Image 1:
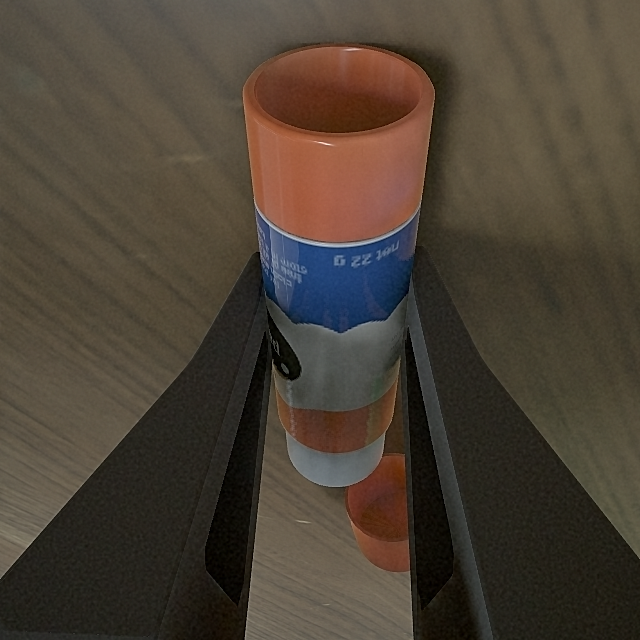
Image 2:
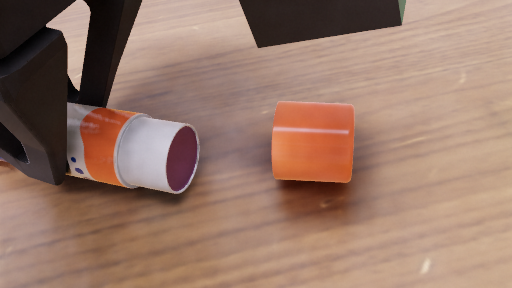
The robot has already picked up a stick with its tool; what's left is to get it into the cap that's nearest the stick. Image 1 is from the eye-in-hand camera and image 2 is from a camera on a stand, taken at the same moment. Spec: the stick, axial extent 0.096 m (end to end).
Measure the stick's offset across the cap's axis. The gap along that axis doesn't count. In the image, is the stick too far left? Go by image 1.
Yes
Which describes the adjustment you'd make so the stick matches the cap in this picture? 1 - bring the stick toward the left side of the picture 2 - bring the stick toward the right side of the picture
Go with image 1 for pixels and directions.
2
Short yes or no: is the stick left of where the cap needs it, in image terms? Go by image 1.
Yes
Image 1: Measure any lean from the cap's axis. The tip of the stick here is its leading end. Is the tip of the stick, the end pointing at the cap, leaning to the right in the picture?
No
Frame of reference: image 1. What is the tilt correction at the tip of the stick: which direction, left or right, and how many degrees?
Right, 8.3°
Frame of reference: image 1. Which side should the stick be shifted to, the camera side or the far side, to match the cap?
The camera side, 2 mm.
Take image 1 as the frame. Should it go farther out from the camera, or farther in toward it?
Farther in toward the camera, 2 mm.
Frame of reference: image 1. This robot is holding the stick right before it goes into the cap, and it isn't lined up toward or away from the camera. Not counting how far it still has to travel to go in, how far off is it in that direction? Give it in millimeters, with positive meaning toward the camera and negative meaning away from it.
-2 mm
